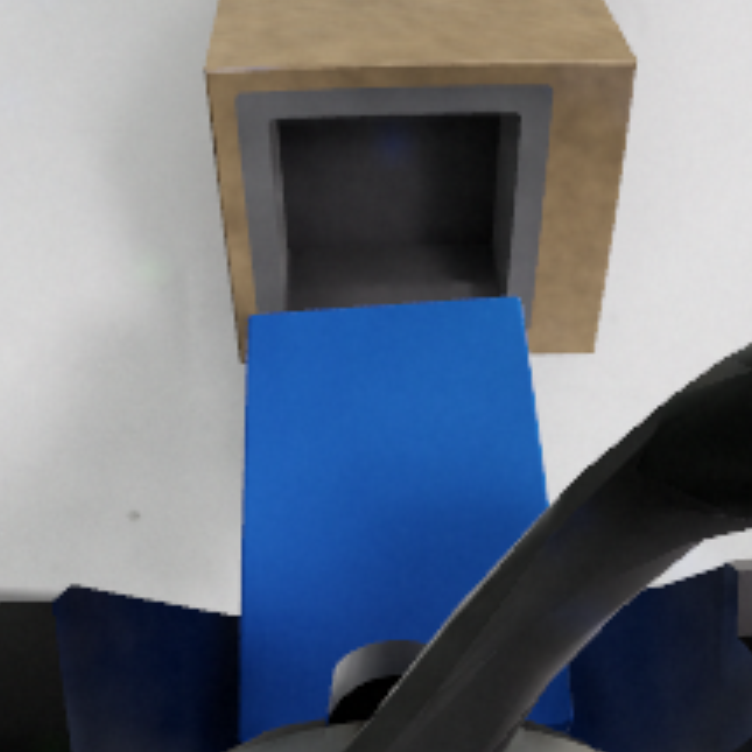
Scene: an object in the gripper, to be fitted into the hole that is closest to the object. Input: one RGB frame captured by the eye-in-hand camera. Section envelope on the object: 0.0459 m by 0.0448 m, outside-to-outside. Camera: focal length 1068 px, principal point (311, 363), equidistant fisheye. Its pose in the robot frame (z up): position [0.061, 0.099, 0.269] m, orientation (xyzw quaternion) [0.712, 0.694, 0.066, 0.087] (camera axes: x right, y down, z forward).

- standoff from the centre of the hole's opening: 29.3 mm

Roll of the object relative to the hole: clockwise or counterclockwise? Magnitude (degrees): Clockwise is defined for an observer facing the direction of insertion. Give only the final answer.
counterclockwise, 4°

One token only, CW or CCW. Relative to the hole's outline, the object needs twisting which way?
CW
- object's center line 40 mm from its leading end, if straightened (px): (401, 558)

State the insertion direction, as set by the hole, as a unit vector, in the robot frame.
[-0.50, 0.00, -0.86]

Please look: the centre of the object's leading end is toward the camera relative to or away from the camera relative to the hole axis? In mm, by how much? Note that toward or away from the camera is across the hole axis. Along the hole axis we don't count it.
away, 13.8 mm

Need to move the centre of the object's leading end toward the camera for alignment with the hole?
yes

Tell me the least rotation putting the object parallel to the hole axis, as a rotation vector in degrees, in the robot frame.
[0, -14, 0]
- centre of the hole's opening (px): (395, 221)
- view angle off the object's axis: 57°

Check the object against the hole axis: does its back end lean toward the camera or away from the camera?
away

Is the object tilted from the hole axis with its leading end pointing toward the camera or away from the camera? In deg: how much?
toward, 14°
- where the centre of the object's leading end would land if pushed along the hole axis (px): (383, 278)
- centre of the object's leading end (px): (390, 379)

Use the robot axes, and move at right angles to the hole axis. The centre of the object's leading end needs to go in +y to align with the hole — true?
yes

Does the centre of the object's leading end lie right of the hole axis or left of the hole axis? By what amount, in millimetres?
left, 3.2 mm
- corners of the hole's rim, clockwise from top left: (267, 119), (521, 112), (505, 311), (284, 317)
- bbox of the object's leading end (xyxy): [246, 294, 521, 448]

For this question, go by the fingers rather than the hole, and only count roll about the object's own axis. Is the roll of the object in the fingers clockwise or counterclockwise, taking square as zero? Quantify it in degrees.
counterclockwise, 1°
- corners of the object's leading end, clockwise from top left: (246, 313), (521, 294), (509, 433), (284, 448)

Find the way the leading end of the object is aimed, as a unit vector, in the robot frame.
[-0.69, -0.01, -0.72]
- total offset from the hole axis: 14.2 mm
